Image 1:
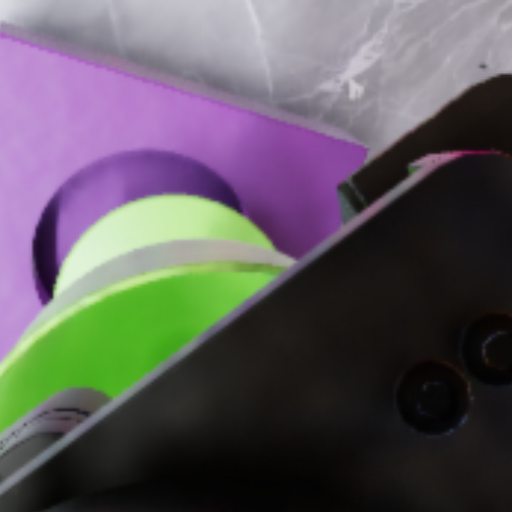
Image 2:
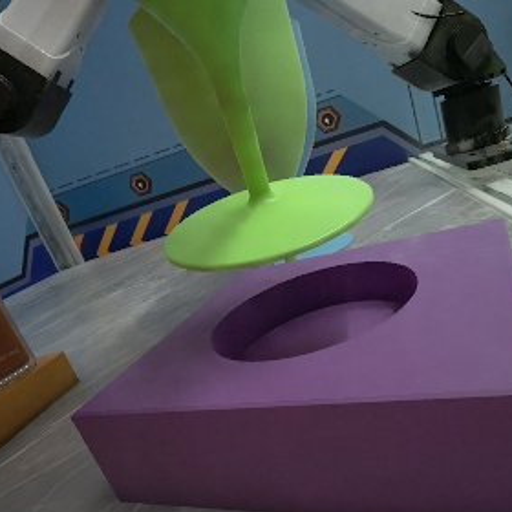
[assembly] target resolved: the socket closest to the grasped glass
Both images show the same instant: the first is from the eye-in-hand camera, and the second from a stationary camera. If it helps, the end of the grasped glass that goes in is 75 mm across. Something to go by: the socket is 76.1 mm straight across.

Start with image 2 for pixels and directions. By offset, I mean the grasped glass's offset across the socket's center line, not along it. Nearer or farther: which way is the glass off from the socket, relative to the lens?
Farther
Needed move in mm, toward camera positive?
8 mm
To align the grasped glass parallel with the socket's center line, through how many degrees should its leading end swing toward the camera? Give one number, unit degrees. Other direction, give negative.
11
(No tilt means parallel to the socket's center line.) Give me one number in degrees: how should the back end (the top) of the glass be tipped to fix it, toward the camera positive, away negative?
-11°
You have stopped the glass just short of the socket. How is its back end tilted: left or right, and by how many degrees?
Right, 2°
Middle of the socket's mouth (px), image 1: (145, 259)
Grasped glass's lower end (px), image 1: (173, 314)
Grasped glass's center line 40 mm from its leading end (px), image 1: (179, 344)
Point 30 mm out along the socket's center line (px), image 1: (153, 290)
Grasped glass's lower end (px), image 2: (267, 218)
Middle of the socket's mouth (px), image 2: (311, 303)
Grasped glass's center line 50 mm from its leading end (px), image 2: (221, 63)
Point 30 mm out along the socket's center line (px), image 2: (284, 224)
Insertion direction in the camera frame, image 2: [0.30, 0.90, 0.32]
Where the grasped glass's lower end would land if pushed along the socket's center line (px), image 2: (296, 300)
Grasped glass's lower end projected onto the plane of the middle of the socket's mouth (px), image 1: (162, 279)
